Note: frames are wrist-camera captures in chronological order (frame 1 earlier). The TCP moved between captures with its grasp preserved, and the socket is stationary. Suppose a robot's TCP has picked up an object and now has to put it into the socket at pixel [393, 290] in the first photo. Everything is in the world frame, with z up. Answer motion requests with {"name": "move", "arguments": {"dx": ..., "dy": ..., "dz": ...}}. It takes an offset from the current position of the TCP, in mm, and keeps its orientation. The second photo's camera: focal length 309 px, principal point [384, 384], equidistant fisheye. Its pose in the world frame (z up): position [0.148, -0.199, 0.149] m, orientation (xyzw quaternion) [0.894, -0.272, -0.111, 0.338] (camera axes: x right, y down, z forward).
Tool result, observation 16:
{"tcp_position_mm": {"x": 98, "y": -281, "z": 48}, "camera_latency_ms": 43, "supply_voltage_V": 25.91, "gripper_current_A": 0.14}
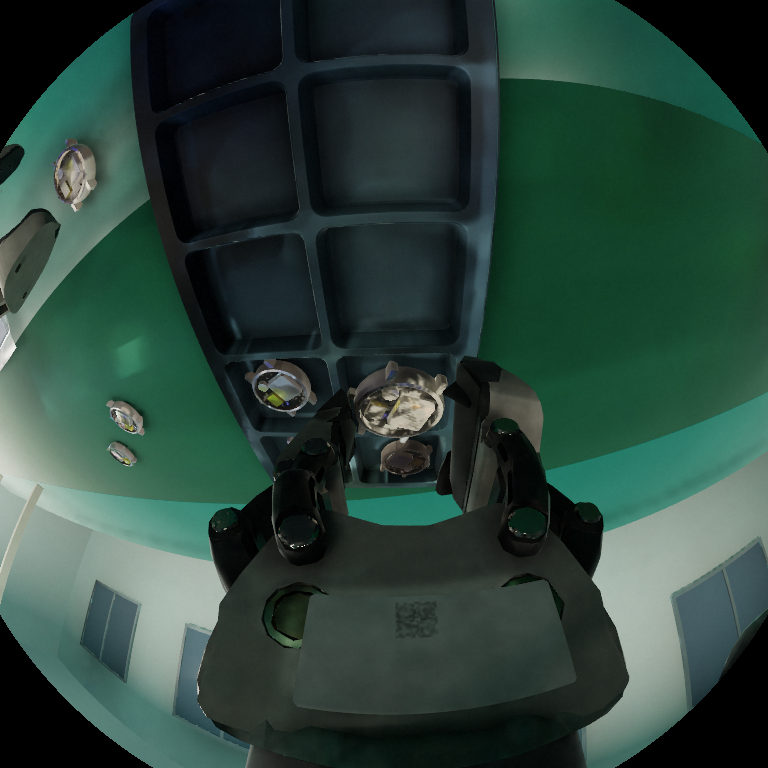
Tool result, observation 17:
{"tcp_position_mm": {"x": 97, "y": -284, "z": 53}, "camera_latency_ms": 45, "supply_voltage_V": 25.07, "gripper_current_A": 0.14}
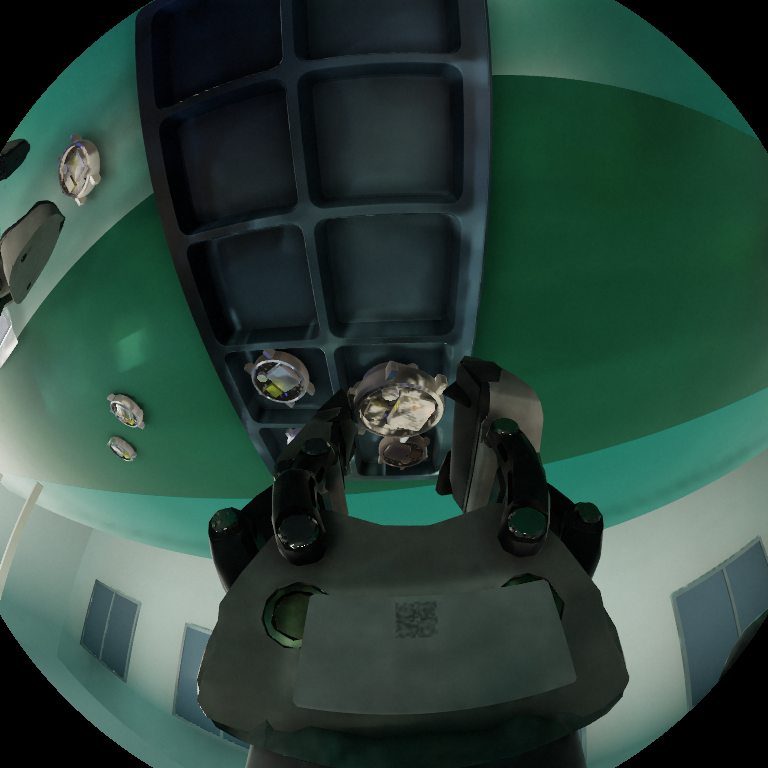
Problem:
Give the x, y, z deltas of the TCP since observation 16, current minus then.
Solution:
{"x": -1, "y": -3, "z": 5}
